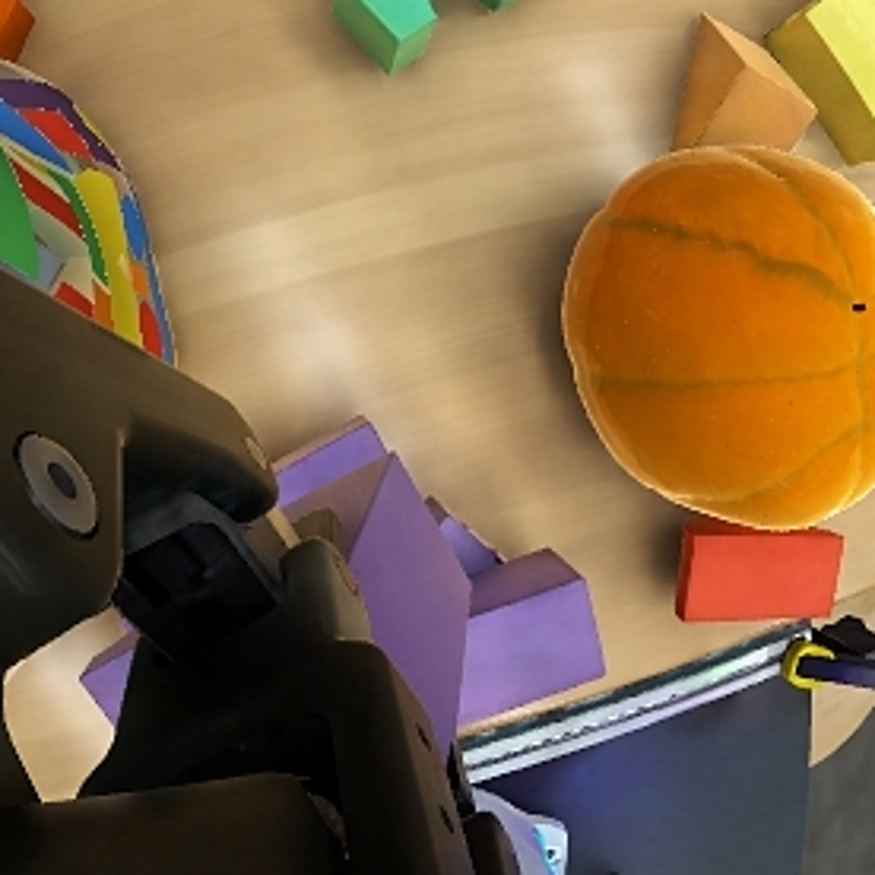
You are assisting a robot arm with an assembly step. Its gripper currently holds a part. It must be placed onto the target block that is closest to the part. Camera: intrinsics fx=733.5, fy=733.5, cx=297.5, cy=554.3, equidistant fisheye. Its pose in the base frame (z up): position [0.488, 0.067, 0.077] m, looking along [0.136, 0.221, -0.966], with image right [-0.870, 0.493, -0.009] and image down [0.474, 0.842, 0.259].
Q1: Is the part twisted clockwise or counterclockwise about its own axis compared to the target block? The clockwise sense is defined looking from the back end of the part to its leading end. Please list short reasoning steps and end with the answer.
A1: Across its leading end, its midline runs from [255, 520] to [335, 641]
Matched to the target block, that would run from [257, 519] to [333, 642]
So it's rolled about 2° counterclockwise
Answer: counterclockwise

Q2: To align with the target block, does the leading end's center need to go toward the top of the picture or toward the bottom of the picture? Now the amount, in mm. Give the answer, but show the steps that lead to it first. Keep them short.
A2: Leading end at [296, 582], target block at [300, 520]
Gap along the axis ≈ 81.8 mm
Pushed straight on, it lands at [299, 512]
Its miss has a component of 7.8 px toward the top of the picture
Scale that way ≈ 2.82 px/mm
Offset = 7.8 / 2.82 = 2.8 mm
Answer: down, 2.8 mm

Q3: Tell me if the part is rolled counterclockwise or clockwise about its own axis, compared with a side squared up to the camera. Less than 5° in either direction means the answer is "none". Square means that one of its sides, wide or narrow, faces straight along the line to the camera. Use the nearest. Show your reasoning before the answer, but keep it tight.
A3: Across its leading end, its midline runs from [255, 520] to [335, 641]
Square to the camera, that would run from [230, 546] to [362, 618]
So it's rolled about 33° clockwise
Answer: clockwise

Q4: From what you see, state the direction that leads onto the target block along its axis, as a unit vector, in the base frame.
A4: [0.00, 0.00, -1.00]

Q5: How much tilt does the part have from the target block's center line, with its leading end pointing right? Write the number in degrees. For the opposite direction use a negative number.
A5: +14

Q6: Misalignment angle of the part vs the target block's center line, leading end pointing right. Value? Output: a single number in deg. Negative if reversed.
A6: +14

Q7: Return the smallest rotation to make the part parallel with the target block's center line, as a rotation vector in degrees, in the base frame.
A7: [3, -18, 0]

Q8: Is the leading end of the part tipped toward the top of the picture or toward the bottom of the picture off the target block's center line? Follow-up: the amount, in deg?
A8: up, 11°

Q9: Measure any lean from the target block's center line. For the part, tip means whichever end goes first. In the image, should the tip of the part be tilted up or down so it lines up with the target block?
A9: down

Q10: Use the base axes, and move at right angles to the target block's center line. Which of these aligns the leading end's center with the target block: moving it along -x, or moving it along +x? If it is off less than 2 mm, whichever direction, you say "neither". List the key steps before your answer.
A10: Move right ≈ 0.6 mm, along [-0.87, 0.49, 0.00]
Move toward the bottom of the picture ≈ 2.8 mm, along [0.49, 0.87, 0.00]
x: 0.6 × -0.87 + 2.8 × 0.49 = 0.8 mm
Answer: neither
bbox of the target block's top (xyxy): [180, 419, 422, 616]
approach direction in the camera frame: [0.01, -0.26, 0.97]
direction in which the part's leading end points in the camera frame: [0.25, -0.43, 0.87]
